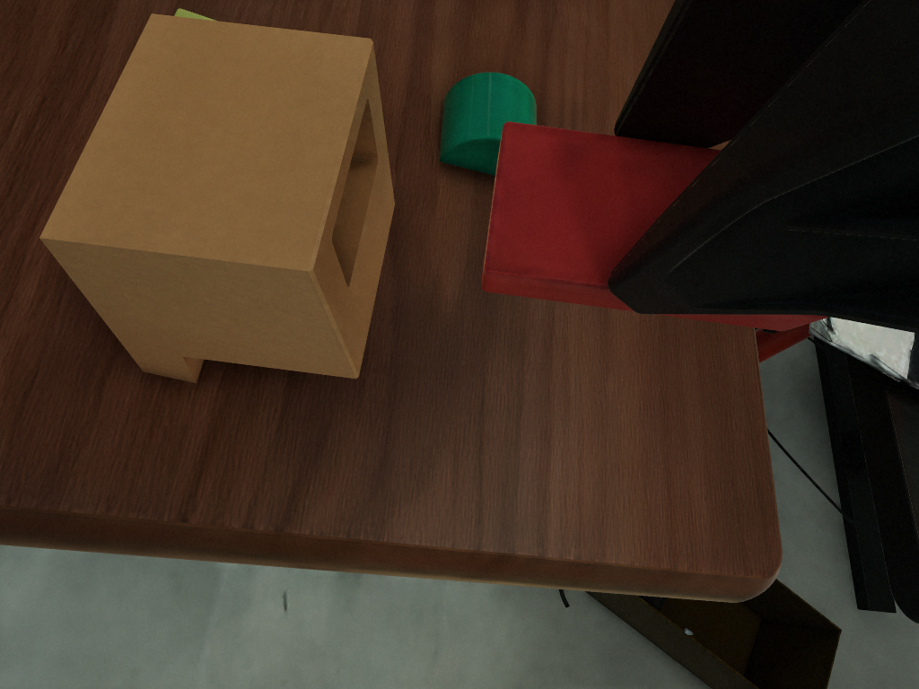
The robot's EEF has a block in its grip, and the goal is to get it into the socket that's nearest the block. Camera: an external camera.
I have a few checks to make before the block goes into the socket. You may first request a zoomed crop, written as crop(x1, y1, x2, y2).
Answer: crop(270, 0, 750, 480)
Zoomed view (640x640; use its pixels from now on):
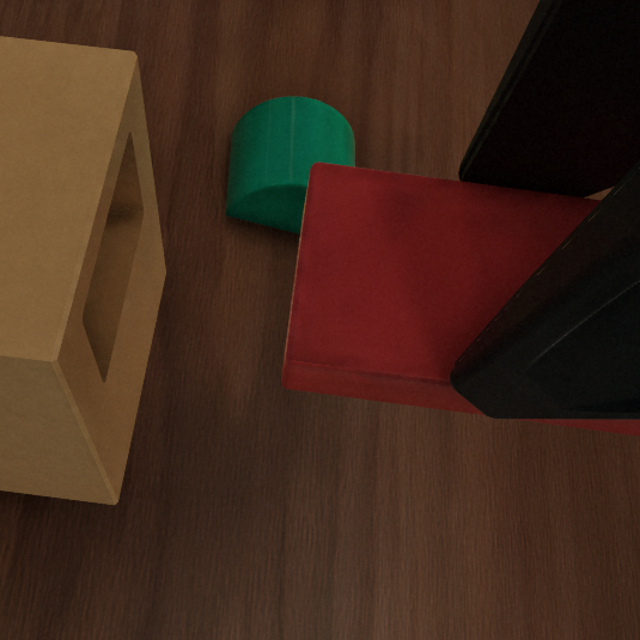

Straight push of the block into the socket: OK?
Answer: No. Turn the block 13.1° clockwise, as seen from its rear end. Then push it straight in.

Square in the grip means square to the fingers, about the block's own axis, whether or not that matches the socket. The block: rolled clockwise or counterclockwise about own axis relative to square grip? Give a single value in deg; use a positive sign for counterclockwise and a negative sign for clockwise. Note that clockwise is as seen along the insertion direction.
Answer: 8.8

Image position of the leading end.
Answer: [293, 278]

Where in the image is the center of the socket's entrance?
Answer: [117, 258]

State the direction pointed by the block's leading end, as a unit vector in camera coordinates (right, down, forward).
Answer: [-0.99, -0.13, -0.01]

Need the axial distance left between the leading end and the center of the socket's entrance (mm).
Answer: 25.0

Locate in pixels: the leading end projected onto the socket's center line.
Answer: [293, 280]

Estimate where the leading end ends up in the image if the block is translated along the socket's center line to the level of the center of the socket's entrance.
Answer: [118, 257]
